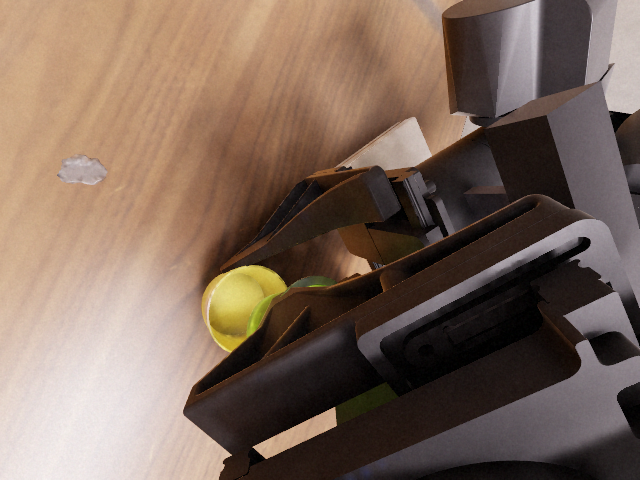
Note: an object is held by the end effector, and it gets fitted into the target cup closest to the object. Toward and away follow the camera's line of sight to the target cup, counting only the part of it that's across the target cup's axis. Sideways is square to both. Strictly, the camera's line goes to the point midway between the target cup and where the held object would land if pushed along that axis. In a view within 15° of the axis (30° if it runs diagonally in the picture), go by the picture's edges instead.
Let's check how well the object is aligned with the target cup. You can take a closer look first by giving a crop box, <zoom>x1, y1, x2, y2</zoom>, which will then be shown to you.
<zoom>170, 220, 380, 430</zoom>
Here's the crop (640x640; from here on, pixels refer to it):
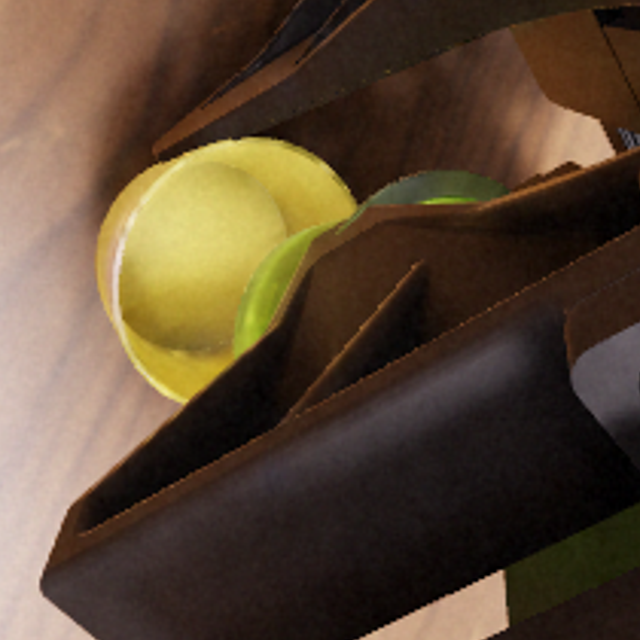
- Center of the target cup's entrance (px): (248, 274)
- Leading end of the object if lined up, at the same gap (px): (285, 288)
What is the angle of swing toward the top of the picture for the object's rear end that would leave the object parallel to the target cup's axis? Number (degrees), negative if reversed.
-8
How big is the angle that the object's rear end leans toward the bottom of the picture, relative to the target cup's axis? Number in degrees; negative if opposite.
-8
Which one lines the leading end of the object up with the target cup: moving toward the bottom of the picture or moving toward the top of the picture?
Up
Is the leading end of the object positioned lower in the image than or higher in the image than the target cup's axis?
Lower
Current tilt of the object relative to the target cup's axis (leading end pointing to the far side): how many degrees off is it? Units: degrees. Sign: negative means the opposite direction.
-4
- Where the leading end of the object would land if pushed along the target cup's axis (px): (288, 316)
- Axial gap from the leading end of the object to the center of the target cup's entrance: 16.6 mm
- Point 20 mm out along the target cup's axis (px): (293, 291)
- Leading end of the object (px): (327, 332)
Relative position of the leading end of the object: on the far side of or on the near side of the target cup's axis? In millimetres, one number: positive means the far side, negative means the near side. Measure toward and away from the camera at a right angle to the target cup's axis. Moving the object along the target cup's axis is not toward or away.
11.4
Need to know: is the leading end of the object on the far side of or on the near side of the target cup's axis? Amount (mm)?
11.4 mm to the far side
